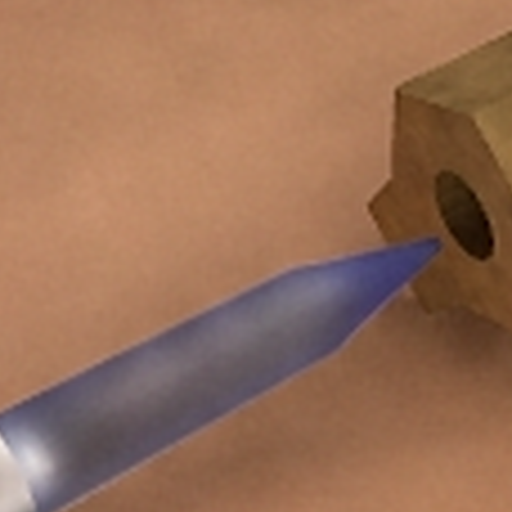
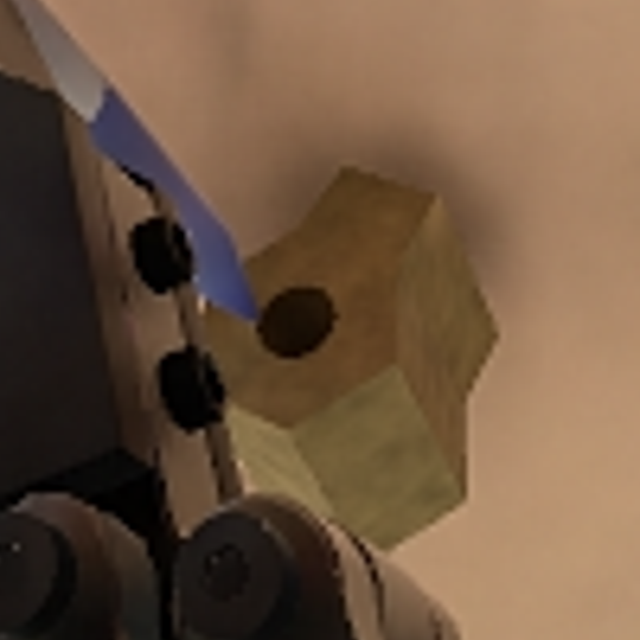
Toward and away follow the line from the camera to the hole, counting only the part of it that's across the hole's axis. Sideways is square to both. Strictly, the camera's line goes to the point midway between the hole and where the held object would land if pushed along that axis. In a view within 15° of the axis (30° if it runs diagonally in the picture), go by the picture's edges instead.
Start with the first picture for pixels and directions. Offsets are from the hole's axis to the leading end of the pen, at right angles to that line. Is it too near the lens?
Yes
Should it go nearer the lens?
No
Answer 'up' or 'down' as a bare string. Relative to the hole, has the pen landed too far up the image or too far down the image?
down
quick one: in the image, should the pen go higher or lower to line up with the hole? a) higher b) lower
a
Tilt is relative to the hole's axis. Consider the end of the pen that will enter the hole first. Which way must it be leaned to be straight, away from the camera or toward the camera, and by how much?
Toward the camera, 7.9°
